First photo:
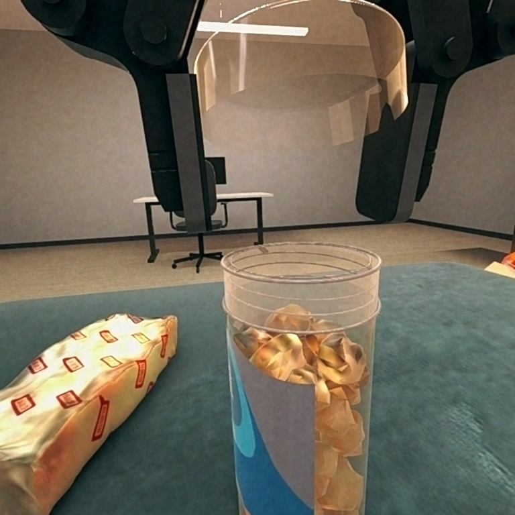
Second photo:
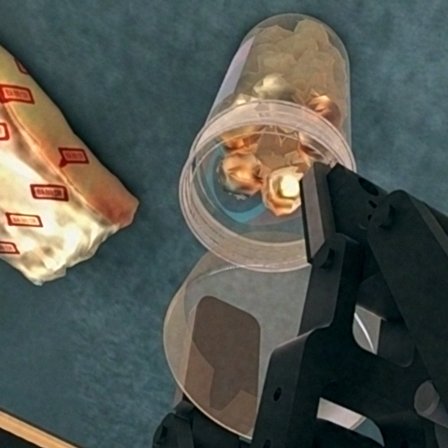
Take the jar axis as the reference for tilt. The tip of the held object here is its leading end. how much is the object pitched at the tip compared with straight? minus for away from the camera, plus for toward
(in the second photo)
-5°
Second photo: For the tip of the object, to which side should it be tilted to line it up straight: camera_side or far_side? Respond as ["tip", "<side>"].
["tip", "camera_side"]
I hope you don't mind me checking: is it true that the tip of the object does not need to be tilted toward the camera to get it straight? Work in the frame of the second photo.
No
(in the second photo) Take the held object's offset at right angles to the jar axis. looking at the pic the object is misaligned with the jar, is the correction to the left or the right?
to the left
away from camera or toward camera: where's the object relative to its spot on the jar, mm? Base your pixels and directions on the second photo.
away from camera, 9.7 mm
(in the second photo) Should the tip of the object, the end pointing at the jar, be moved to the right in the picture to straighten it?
No
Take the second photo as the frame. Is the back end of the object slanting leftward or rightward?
It slants leftward.
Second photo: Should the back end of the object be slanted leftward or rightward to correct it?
It should be slanted rightward.
